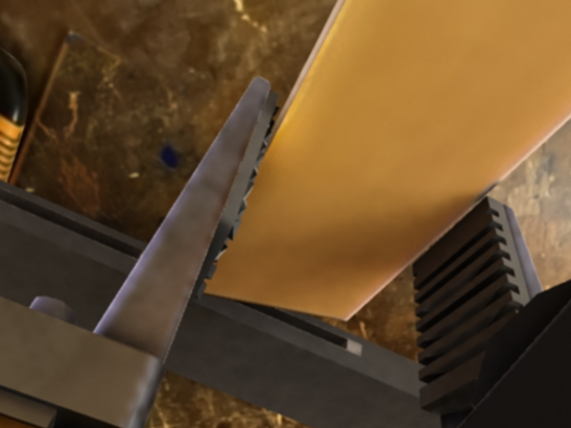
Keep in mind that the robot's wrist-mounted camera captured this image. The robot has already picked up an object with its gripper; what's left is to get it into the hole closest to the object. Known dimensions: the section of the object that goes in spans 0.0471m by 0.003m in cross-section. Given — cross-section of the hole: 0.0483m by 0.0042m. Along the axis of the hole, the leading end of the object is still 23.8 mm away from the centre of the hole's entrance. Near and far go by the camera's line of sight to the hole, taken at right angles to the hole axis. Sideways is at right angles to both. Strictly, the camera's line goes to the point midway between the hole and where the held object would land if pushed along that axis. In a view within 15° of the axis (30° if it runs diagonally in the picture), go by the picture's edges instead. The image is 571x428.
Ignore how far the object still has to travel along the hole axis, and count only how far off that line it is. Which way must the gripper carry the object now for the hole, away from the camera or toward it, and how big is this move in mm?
Away from the camera, 20.0 mm.
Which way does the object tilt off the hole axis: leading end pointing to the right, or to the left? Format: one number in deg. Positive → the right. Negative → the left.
-1
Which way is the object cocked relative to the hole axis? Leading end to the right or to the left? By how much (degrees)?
1° left
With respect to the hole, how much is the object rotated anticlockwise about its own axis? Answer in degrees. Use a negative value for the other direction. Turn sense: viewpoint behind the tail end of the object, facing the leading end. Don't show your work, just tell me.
15
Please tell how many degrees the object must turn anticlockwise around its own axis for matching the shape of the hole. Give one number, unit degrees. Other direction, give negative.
-15
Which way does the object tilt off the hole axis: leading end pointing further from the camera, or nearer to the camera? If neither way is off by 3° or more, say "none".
none
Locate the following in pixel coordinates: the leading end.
x=273, y=303
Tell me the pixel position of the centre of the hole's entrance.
x=287, y=318
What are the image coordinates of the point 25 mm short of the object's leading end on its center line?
x=317, y=250
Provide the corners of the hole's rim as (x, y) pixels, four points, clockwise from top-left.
x=225, y=286, x=347, y=339, x=346, y=349, x=222, y=295
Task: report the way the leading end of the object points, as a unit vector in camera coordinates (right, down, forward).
[-0.39, 0.57, 0.72]
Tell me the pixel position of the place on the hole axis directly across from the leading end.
x=320, y=279
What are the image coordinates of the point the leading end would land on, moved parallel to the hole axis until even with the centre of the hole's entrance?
x=243, y=342
